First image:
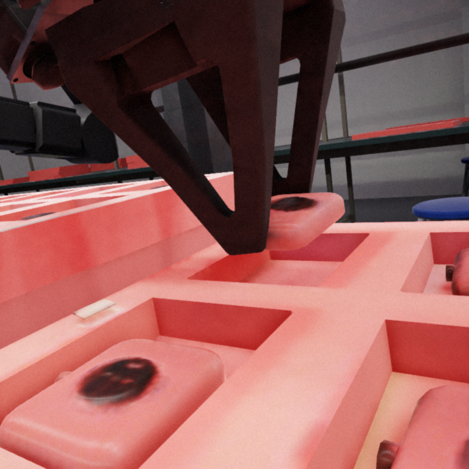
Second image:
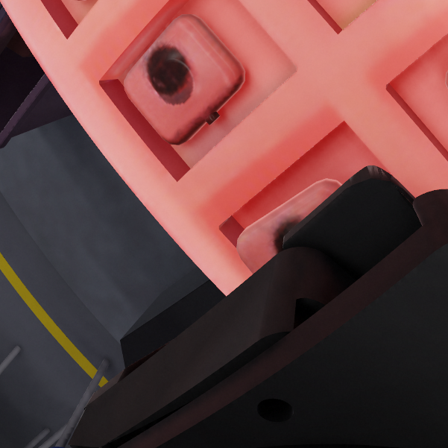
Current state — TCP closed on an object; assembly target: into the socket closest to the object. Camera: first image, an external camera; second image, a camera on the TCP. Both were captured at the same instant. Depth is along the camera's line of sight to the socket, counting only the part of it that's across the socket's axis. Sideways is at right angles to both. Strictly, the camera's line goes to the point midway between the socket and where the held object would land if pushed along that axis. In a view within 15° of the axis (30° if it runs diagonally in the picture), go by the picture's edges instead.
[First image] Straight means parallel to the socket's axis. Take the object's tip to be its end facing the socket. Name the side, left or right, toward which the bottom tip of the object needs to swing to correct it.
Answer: left

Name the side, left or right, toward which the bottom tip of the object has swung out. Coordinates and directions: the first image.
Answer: right

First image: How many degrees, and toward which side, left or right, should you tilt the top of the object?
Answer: 3 degrees, right

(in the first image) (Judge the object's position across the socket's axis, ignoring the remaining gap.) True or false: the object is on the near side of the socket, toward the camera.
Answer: False

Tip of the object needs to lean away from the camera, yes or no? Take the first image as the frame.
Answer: No

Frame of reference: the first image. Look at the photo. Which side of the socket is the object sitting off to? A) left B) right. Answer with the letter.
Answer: B

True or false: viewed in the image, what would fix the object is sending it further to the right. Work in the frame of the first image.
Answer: False
